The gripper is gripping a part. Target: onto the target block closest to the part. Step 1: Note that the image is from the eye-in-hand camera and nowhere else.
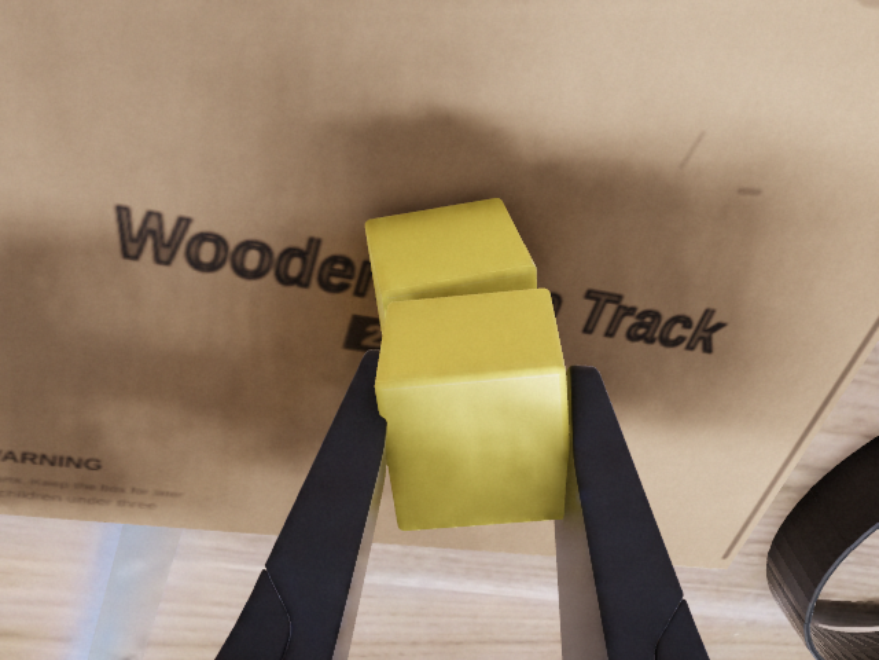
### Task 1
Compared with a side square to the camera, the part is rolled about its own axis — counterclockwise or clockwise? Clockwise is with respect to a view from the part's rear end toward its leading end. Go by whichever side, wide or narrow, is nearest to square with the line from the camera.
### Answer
counterclockwise
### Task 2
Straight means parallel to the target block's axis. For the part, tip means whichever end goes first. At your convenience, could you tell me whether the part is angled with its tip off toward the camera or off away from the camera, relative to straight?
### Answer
Away
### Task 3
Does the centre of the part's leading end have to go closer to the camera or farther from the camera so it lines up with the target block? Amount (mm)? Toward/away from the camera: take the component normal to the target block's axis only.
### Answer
farther, 0.4 mm
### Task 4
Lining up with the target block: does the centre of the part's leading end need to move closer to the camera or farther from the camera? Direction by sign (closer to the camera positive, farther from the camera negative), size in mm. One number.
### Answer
-0.4
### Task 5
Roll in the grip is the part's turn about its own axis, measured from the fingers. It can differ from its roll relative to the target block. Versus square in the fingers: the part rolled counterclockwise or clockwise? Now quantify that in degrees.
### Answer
counterclockwise, 11 degrees
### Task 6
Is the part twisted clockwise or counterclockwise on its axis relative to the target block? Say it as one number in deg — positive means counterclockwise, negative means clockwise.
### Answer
0
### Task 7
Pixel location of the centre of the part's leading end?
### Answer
(474, 363)
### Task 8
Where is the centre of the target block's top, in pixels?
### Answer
(466, 343)
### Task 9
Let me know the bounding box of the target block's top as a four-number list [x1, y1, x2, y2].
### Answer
[380, 265, 542, 415]
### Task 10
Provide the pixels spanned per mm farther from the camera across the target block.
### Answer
4.7
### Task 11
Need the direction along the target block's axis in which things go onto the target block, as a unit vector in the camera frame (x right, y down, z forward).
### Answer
[-0.18, -0.57, 0.80]
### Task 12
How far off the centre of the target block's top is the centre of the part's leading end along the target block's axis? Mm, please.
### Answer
6.3 mm
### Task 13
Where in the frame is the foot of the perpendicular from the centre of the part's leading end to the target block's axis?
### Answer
(474, 366)
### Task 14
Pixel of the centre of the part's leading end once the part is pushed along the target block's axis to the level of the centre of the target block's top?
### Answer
(467, 341)
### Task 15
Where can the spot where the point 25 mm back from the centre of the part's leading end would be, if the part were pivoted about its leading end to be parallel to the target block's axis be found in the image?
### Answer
(512, 470)
